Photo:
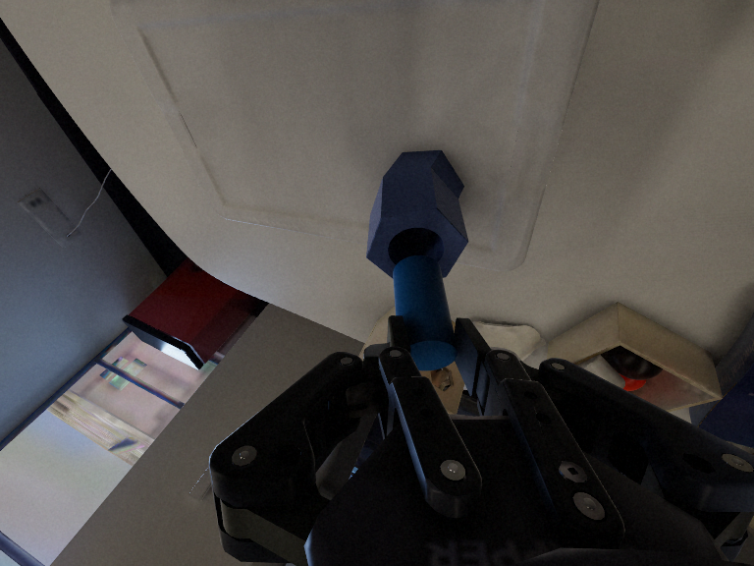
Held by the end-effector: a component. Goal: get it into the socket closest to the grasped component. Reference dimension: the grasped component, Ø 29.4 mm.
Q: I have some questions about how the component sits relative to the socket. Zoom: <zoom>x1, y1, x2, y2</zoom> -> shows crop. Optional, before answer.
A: <zoom>290, 190, 520, 420</zoom>
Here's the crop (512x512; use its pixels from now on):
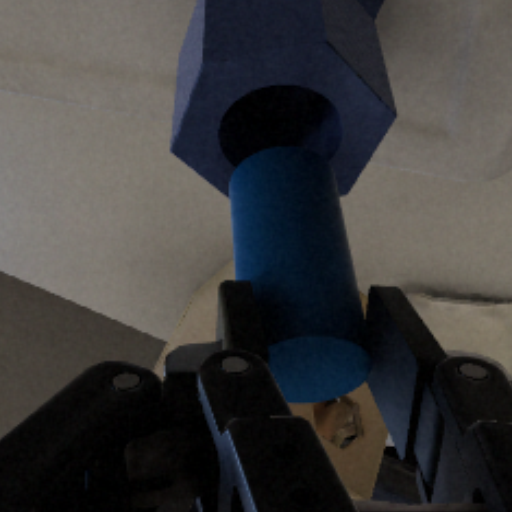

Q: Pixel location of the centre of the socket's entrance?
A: [280, 135]

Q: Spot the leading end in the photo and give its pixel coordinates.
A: [281, 184]

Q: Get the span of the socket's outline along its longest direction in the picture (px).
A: 125 px

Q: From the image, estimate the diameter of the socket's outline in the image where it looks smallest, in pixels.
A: 95 px

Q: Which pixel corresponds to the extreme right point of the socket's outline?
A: [343, 130]

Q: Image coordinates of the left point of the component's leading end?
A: [229, 189]

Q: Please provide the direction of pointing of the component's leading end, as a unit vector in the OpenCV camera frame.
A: [-0.02, -0.73, 0.68]

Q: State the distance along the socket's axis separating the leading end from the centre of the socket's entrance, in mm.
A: 8.6 mm

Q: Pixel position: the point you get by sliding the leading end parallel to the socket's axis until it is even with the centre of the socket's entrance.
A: [280, 163]

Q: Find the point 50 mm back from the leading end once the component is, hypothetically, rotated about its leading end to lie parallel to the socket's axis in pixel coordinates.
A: [291, 334]

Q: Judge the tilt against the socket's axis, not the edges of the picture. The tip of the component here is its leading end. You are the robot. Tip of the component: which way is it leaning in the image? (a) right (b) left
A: b

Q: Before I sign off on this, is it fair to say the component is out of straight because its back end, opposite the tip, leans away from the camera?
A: Yes

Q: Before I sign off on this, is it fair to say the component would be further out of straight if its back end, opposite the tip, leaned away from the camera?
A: Yes

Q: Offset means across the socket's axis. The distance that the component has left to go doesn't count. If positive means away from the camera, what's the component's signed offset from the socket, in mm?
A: +10.3 mm

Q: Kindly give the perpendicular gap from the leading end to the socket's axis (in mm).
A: 10.4 mm
